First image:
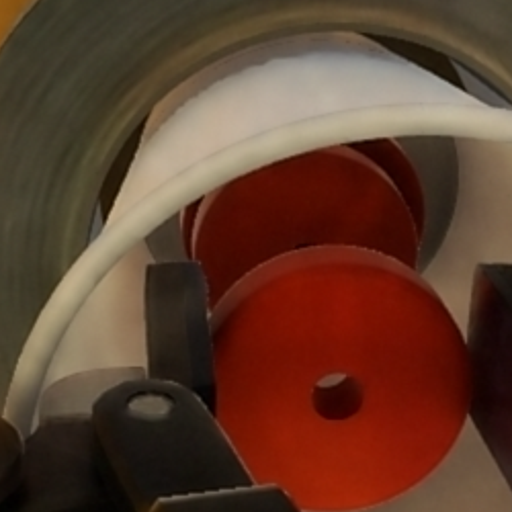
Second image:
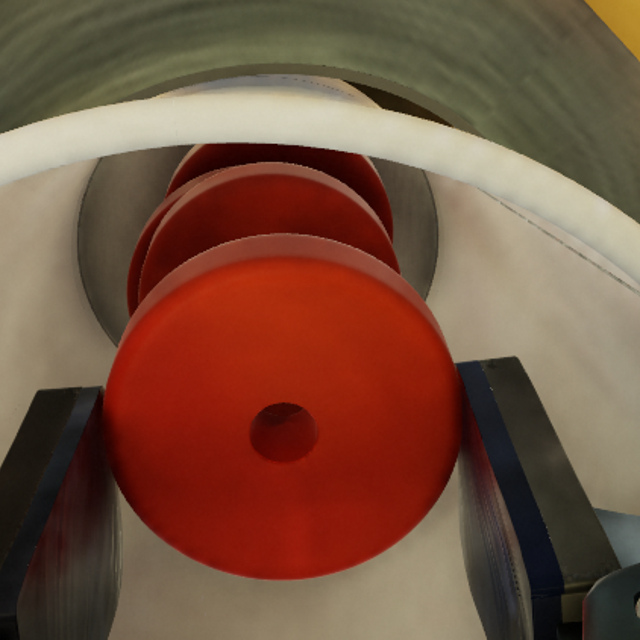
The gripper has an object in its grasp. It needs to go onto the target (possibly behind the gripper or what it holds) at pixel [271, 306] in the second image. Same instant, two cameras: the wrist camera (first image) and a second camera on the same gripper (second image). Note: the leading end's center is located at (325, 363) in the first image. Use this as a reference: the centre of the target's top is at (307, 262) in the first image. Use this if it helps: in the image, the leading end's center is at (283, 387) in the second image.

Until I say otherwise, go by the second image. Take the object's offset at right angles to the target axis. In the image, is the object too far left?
No

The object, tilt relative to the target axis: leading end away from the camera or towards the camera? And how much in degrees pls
1° towards

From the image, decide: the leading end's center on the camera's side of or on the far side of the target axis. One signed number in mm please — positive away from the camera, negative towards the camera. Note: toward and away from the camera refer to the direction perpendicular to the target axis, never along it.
-2.7
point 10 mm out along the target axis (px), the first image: (315, 287)
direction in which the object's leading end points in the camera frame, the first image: [-0.02, -0.28, 0.96]
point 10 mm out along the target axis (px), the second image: (272, 335)
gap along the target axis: 29.9 mm
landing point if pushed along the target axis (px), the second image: (279, 287)
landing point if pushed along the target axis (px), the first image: (298, 277)
